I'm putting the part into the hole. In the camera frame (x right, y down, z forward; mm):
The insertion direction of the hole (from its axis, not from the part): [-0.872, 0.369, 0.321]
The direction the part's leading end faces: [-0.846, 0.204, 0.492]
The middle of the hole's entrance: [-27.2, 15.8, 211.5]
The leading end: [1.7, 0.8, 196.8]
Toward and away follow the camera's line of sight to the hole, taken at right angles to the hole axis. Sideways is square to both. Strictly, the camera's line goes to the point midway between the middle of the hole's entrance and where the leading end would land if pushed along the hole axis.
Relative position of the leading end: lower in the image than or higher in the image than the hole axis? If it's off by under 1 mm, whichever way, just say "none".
higher

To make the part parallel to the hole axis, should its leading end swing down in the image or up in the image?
down

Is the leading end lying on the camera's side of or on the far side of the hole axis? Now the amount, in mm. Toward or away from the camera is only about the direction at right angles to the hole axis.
3.5 mm to the camera's side

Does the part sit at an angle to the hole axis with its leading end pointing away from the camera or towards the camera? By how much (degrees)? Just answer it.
11 degrees away
